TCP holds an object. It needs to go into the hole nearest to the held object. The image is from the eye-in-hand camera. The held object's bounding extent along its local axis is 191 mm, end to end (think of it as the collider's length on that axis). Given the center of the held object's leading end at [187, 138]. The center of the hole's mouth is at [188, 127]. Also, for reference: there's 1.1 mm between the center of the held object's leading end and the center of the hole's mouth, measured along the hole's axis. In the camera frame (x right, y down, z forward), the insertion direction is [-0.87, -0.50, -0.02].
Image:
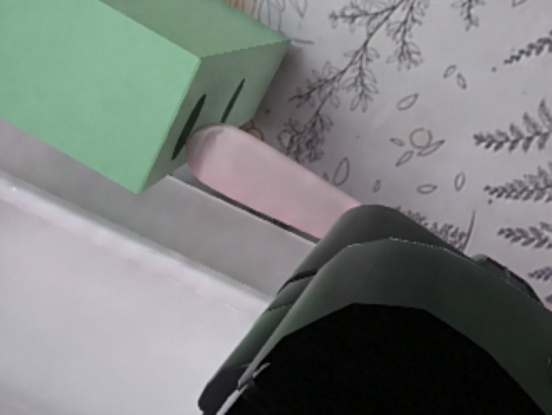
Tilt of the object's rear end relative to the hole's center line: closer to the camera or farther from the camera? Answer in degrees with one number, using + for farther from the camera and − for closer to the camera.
+3
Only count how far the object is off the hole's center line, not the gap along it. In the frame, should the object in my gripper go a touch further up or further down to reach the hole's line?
up
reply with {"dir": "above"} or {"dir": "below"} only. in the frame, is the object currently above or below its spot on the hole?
{"dir": "below"}
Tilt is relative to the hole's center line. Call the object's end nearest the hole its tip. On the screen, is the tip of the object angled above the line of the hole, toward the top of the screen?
No
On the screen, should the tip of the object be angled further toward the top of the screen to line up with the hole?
Yes
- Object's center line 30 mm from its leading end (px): [303, 199]
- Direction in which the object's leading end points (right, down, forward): [-0.88, -0.47, -0.07]
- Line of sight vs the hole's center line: 75°
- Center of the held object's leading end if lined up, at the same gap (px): [192, 130]
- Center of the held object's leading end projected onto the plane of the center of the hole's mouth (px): [183, 136]
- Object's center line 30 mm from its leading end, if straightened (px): [301, 203]
